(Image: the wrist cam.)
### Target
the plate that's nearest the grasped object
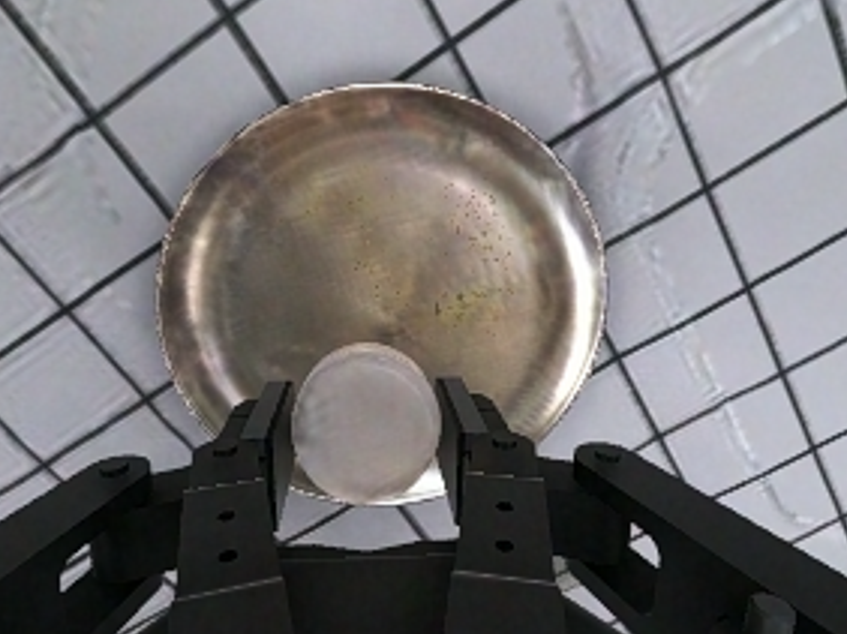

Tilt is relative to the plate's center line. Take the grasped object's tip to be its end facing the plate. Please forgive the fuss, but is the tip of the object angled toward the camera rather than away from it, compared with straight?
No
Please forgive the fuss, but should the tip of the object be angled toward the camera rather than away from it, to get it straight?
Yes
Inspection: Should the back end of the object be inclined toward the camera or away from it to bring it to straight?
The back end should be inclined 16° away from the camera.
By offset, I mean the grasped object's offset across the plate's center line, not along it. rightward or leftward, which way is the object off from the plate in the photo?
leftward
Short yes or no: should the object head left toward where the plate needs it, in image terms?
No
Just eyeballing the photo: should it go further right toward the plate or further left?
It should go further right.
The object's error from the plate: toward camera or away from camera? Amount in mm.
Away from camera, 16.4 mm.
